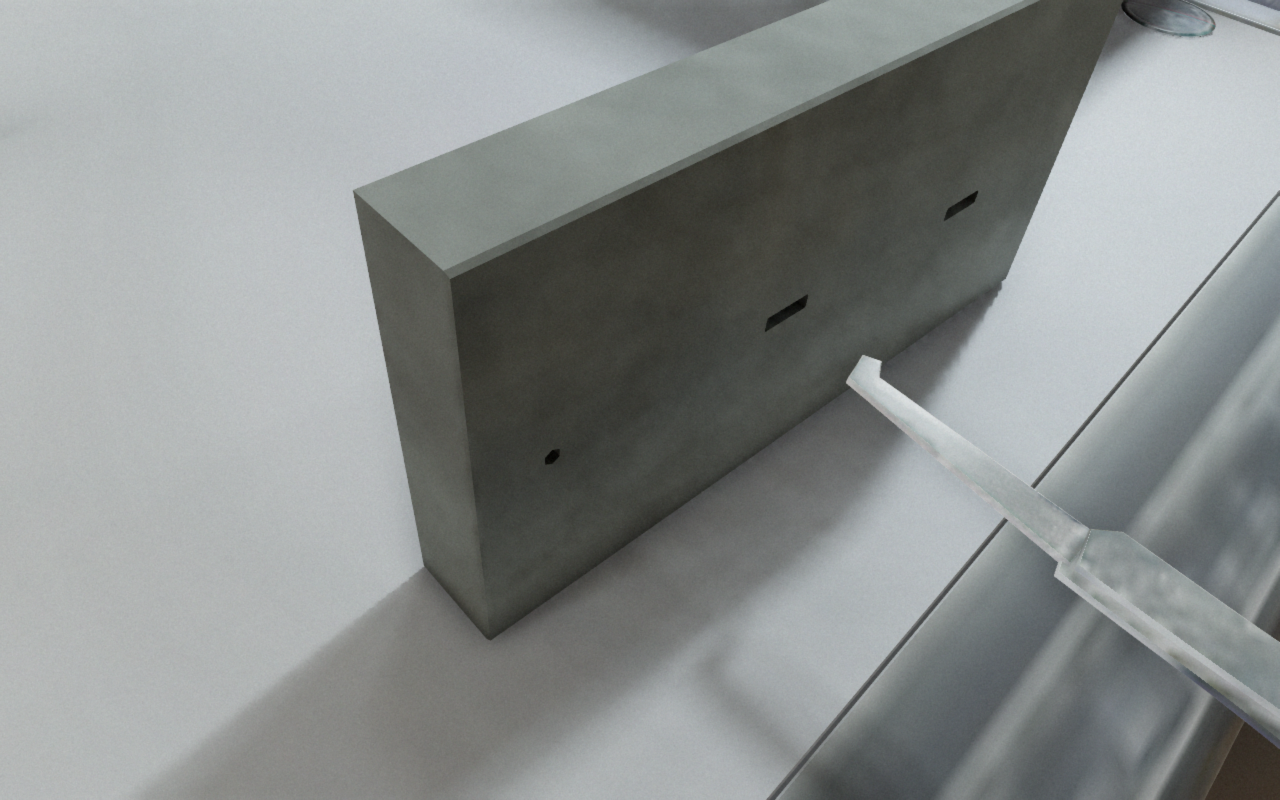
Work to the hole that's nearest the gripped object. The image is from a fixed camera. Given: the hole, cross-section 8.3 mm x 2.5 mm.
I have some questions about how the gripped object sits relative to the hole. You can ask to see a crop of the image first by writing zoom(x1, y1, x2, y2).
zoom(690, 270, 1030, 610)
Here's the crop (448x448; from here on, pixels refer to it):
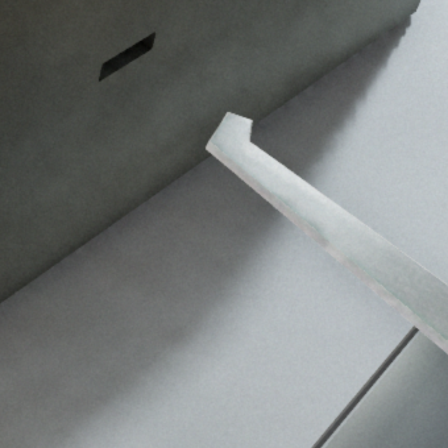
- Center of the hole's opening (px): [127, 56]
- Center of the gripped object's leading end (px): [213, 124]
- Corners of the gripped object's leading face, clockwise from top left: [197, 133], [232, 107], [229, 116], [193, 141]
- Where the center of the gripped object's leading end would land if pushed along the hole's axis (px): [134, 68]
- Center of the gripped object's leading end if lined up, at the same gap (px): [207, 113]
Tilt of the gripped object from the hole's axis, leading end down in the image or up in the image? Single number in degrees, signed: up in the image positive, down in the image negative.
0.6
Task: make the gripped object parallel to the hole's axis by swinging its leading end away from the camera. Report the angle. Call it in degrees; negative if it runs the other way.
3.2
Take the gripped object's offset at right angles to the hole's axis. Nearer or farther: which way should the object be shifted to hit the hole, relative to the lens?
Nearer
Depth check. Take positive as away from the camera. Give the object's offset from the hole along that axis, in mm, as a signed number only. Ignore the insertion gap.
+3.1
